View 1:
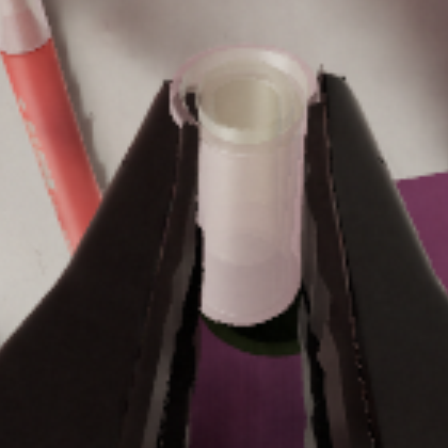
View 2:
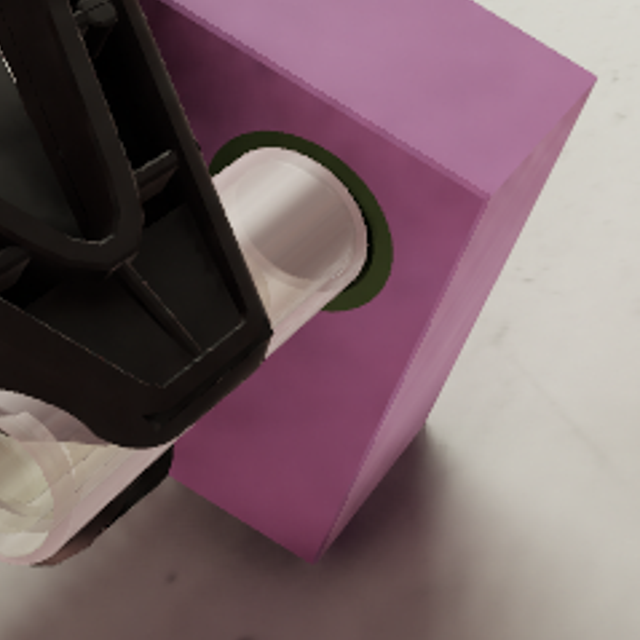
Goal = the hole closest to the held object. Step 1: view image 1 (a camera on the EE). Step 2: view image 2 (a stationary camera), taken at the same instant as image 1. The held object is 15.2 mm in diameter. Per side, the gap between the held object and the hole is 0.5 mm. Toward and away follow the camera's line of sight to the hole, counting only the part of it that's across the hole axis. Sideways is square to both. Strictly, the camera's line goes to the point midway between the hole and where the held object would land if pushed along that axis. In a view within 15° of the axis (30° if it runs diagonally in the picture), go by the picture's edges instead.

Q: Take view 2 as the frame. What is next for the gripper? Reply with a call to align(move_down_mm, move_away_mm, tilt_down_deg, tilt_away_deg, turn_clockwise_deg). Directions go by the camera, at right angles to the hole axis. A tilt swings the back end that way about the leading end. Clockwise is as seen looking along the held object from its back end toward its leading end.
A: align(0.4, 4.2, 2, 1, 0)
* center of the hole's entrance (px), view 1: (272, 290)
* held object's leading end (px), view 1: (241, 274)
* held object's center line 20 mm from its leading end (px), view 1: (243, 187)
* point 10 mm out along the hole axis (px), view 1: (276, 249)
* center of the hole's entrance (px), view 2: (297, 223)
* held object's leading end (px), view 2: (295, 220)
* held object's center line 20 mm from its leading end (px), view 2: (143, 345)
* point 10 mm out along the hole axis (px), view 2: (232, 283)
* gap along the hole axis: 3.5 mm
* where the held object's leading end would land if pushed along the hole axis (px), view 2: (317, 200)
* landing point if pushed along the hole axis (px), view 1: (240, 288)
